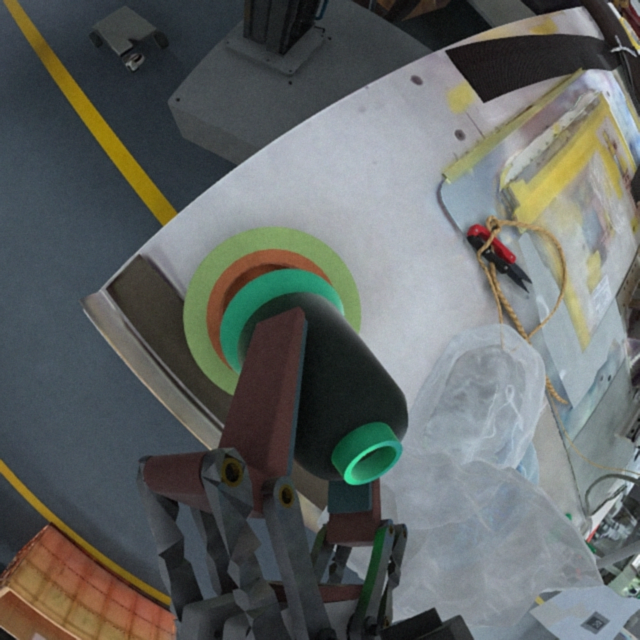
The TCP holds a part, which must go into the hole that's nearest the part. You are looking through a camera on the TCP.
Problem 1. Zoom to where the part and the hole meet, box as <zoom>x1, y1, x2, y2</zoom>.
<zoom>140, 200, 480, 540</zoom>
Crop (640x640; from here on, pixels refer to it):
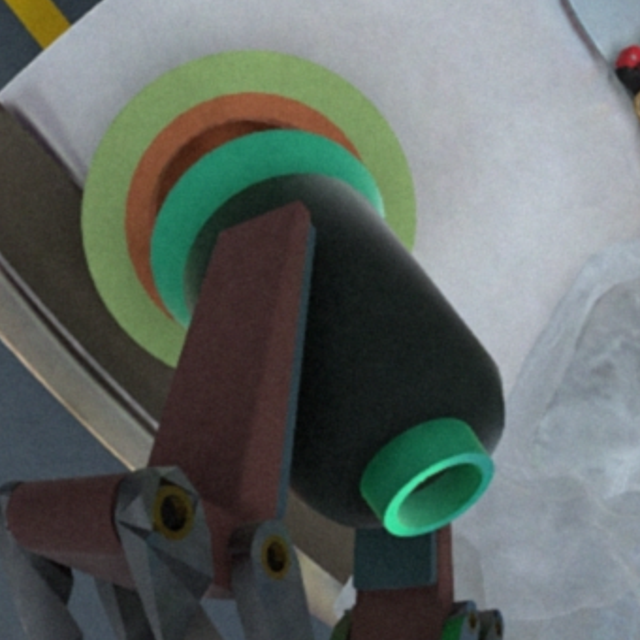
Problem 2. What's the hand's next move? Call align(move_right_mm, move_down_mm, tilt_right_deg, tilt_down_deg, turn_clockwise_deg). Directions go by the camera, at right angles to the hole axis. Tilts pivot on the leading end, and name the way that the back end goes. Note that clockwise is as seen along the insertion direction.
align(-3.0, -3.0, -11, -21, 0)
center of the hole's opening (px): x=252, y=222
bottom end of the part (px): x=270, y=246
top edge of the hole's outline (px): x=251, y=116
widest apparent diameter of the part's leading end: 241 px
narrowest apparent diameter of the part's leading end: 201 px
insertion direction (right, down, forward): [-0.21, -0.13, 0.97]
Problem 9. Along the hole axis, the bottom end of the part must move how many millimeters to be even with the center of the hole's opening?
Can't tell exactly from nearly end-on: probably 14 to 36 mm. A side view would settle it.
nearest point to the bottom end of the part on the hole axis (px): x=260, y=236
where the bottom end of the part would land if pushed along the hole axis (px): x=261, y=231
